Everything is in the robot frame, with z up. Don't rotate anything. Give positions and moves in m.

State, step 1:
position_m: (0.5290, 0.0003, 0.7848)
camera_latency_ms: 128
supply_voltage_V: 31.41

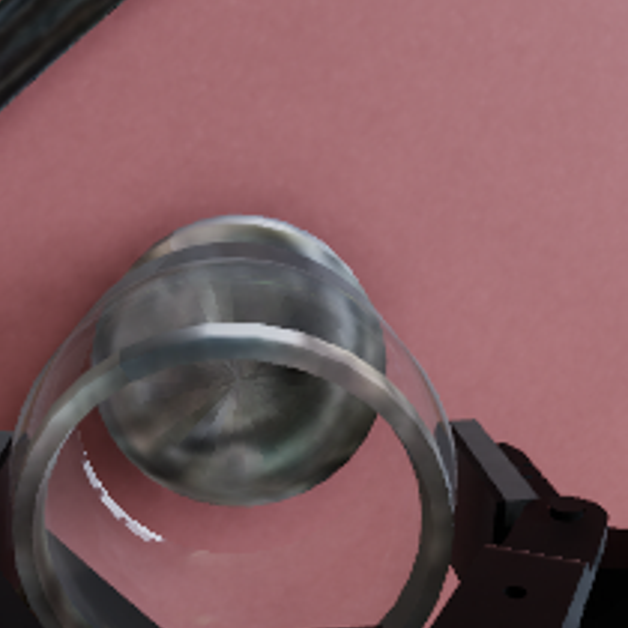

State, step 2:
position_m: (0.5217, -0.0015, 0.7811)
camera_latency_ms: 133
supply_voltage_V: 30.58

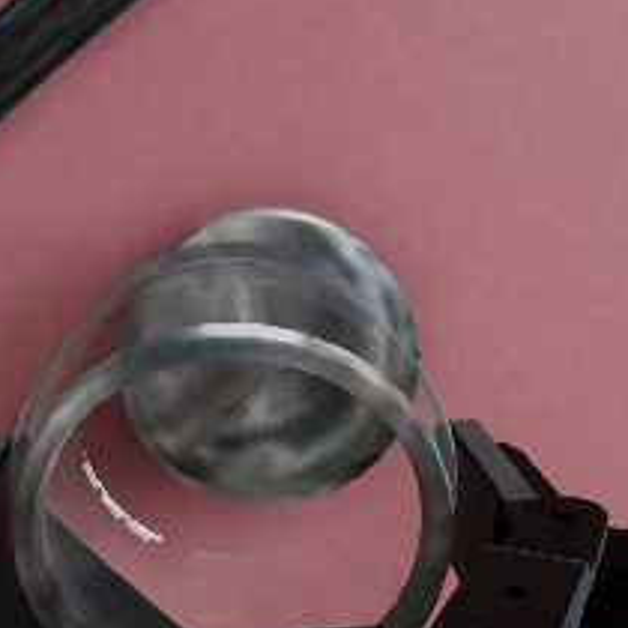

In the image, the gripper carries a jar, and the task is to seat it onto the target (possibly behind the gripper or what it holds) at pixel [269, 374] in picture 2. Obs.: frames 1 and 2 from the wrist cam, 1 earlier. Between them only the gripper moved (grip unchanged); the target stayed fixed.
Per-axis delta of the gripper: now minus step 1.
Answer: (-0.0073, -0.0018, -0.0037)
